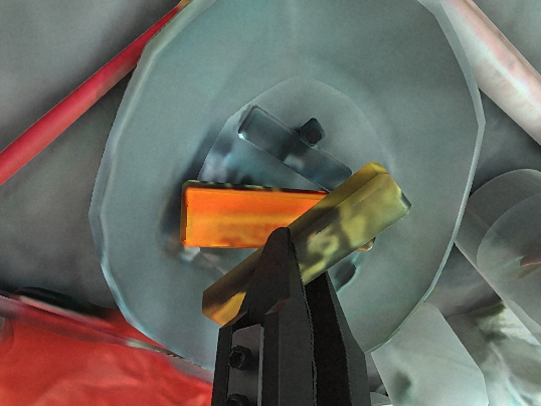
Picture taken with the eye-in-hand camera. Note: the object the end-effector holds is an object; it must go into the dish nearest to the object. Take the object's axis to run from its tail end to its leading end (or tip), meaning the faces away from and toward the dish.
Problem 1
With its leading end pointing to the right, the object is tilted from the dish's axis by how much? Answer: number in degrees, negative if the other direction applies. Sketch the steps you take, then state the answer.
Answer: Leading end at (295, 248)
10 mm back along its center line: (300, 268)
If it were straight, that would be at (300, 267)
The difference has a component of 0.8 px to the left
At about 3.19 px/mm, that's 0.8 / 3.19 = 0.3 mm
Its tail end leans asin(0.3 / 10) = 2° that way, so its leading end points to the right
Answer: +2

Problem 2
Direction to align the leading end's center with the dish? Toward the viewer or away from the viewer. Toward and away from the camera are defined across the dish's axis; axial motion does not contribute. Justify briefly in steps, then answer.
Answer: Leading end at (295, 248), dish at (301, 243)
Gap along the axis ≈ 8.3 mm
Pushed straight in, it lands at (291, 234)
Its miss has a component of 11.9 px toward the viewer
Scale that way ≈ 2.22 px/mm
Offset = 11.9 / 2.22 = 5.4 mm
Answer: Away

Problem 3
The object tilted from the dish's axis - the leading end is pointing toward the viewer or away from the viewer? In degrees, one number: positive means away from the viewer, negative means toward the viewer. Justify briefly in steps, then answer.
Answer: If it were straight, the object would be seen about 38° from end-on
It's seen about 39° from end-on
Its tail end leans 39 - 38 = 1° away from the viewer, so its leading end points toward the viewer
Answer: -1

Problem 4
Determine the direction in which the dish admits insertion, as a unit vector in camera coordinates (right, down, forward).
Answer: [-0.15, -0.58, 0.80]
